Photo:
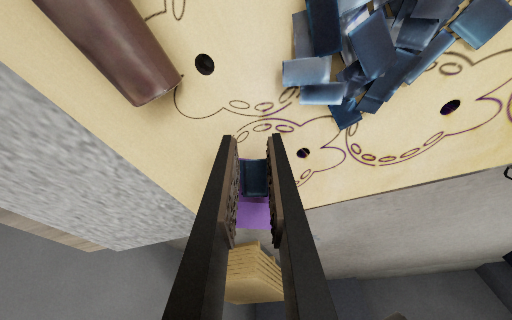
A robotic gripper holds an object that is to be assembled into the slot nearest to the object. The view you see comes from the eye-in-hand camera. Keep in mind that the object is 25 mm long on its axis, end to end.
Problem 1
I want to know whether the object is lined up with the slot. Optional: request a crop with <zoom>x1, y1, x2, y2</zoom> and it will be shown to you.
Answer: <zoom>190, 140, 290, 240</zoom>
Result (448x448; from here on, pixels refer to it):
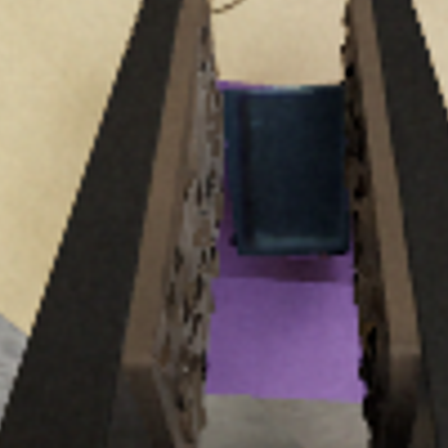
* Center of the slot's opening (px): (291, 247)
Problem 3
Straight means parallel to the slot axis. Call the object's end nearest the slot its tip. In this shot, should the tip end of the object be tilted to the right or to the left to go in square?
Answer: It should be tilted to the left.
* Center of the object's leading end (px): (293, 253)
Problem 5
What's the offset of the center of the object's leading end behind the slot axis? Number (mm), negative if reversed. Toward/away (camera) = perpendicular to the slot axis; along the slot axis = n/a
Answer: -5
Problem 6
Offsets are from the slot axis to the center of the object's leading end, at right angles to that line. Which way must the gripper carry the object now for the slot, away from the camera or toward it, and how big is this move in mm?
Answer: Away from the camera, 5 mm.
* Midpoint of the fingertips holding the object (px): (280, 65)
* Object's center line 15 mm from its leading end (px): (286, 156)
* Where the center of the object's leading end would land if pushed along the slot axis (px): (288, 274)
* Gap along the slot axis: 5 mm
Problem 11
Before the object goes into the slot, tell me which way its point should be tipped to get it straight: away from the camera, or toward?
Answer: Away
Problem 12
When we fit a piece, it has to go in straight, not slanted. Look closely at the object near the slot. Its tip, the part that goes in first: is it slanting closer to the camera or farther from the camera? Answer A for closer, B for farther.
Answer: A
